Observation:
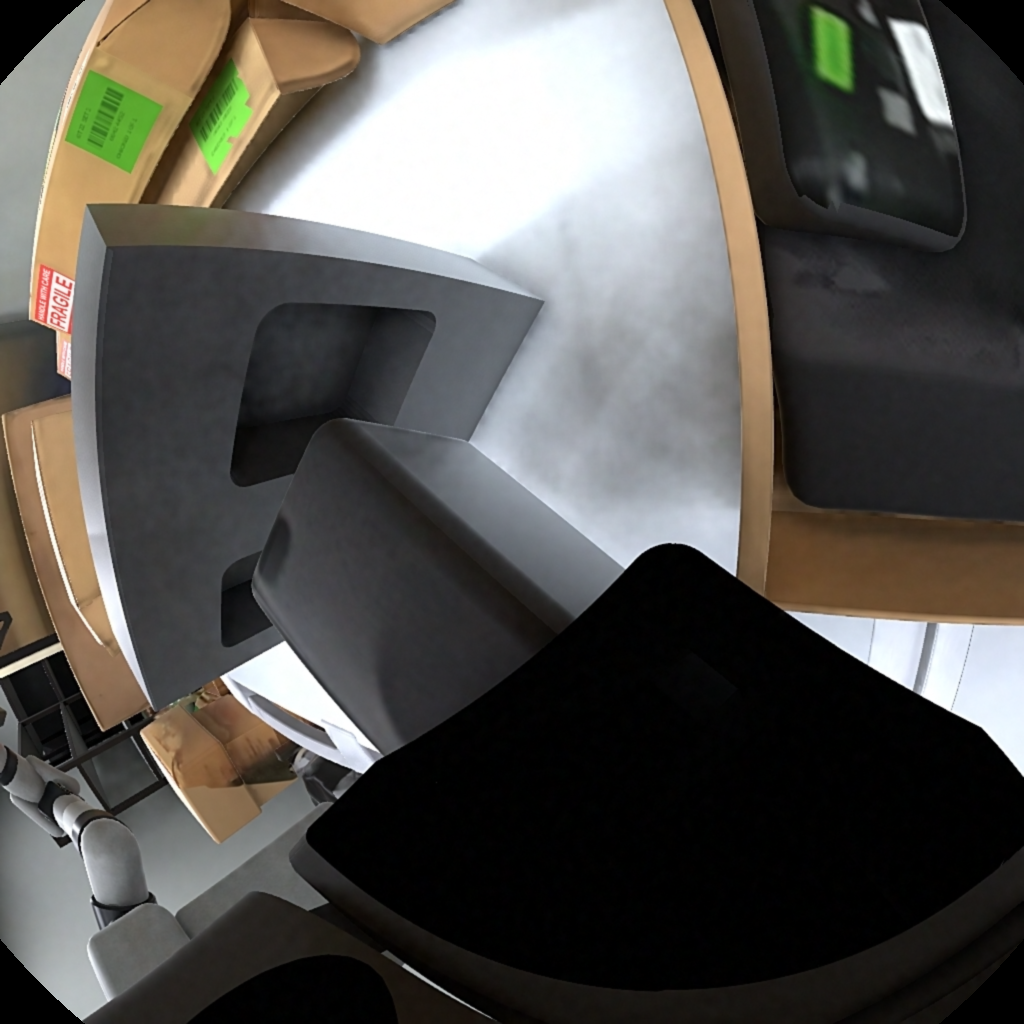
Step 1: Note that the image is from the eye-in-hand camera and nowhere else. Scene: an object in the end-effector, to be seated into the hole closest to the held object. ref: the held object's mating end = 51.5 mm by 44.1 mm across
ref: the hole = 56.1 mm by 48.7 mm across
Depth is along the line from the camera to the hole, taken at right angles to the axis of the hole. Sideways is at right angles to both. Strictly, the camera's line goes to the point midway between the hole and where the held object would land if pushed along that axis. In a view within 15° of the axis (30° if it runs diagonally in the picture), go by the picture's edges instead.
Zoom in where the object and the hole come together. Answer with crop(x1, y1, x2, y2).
crop(40, 150, 540, 650)
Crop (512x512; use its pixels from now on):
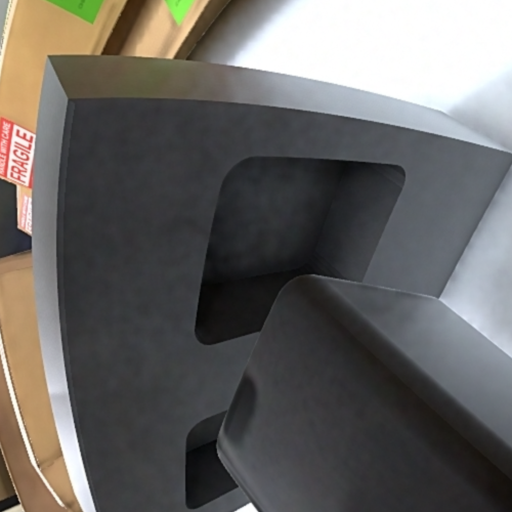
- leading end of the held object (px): (325, 362)
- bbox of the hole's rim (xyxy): [192, 155, 412, 351]
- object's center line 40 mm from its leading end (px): (456, 489)
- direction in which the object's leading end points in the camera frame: [-0.74, -0.61, 0.30]
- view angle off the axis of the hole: 50.2 deg
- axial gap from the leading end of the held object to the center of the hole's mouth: 2.7 cm
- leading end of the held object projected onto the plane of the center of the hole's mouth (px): (261, 293)

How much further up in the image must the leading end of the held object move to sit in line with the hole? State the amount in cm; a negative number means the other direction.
1.5

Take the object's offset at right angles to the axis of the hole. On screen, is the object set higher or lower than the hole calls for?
lower

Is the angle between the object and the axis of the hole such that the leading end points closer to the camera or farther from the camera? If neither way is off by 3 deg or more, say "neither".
farther

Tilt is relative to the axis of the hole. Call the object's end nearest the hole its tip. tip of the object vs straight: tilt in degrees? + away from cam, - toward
+4.0°

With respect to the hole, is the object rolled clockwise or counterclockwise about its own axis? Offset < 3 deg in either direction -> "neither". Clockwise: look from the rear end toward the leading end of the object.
clockwise

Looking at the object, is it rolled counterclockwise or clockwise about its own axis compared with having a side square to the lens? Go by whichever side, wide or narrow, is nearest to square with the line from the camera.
counterclockwise
